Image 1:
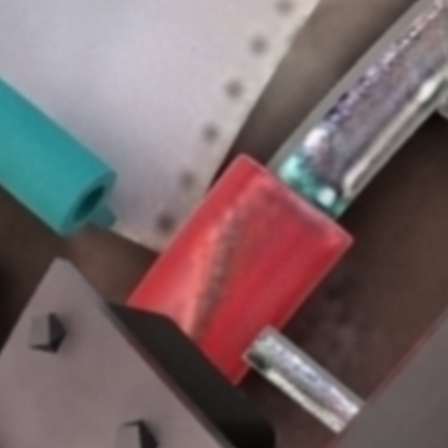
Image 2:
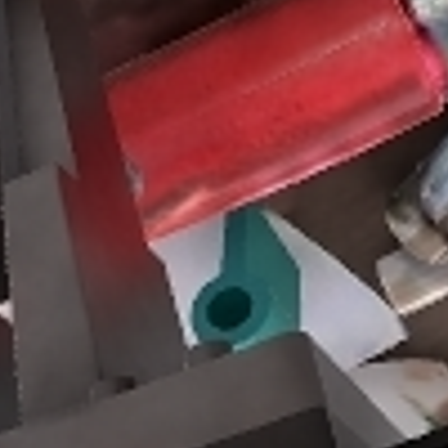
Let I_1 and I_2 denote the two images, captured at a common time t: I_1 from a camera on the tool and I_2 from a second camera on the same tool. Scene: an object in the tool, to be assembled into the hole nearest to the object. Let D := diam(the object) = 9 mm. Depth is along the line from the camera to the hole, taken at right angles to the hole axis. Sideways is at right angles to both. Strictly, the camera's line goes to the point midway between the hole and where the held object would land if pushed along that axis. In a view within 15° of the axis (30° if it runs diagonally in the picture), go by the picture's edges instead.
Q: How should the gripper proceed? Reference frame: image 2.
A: Shift the object 1.4 mm to the right and 1.7 mm away from the viewer. Then slide it straight in.
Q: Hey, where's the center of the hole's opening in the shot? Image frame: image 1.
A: [89, 203]
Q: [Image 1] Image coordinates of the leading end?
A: [254, 340]
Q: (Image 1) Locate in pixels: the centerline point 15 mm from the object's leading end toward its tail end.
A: [308, 384]
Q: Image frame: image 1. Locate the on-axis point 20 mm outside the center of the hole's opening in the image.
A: [155, 258]
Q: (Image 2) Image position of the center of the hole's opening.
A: [229, 308]
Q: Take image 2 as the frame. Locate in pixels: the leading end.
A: [121, 190]
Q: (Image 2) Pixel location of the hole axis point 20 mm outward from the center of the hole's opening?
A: [190, 261]
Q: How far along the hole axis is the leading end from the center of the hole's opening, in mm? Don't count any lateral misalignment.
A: 48.2 mm
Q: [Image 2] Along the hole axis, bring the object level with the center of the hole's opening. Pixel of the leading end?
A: [228, 318]
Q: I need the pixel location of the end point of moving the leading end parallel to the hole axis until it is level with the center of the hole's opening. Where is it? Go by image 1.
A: [87, 201]
